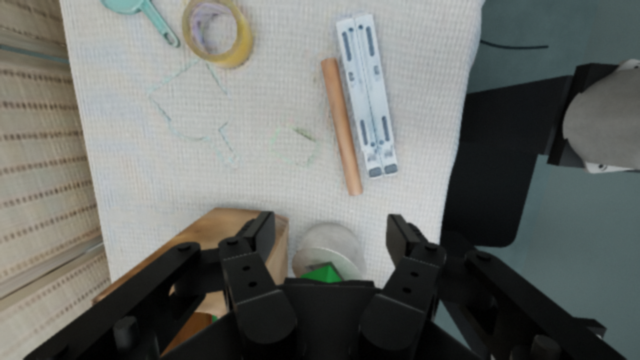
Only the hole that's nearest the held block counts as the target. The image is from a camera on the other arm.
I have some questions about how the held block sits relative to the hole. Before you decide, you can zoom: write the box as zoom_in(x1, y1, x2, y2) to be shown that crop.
zoom_in(260, 220, 360, 320)
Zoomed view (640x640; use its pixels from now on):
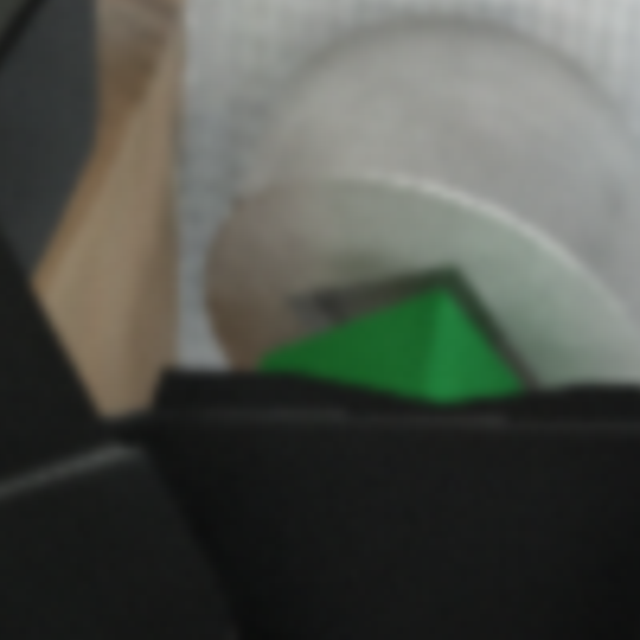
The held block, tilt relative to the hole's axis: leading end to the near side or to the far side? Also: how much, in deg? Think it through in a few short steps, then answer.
If it were straight, the held block would be seen about 55° from end-on
It's seen about 51° from end-on
Its back end leans 55 - 51 = 4° to the near side, so its leading end points to the far side
Final answer: 4° to the far side
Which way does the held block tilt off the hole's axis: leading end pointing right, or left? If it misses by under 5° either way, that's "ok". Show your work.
Leading end at (411,395)
10 mm back along its center line: (405,425)
If it were straight, that would be at (399,425)
The difference has a component of 6.2 px right
At about 3.69 px/mm, that's 6.2 / 3.69 = 1.7 mm
Its back end leans asin(1.7 / 10) = 10° that way, so its leading end points left
Final answer: Left
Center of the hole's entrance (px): (422,360)
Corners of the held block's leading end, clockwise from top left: (260,355), (442,288), (563,436), (382,493)
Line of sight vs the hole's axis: 54°
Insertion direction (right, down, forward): [0.34, -0.48, 0.81]
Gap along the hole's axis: 14.6 mm
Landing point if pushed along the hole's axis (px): (427,354)
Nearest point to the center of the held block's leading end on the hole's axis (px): (406,402)
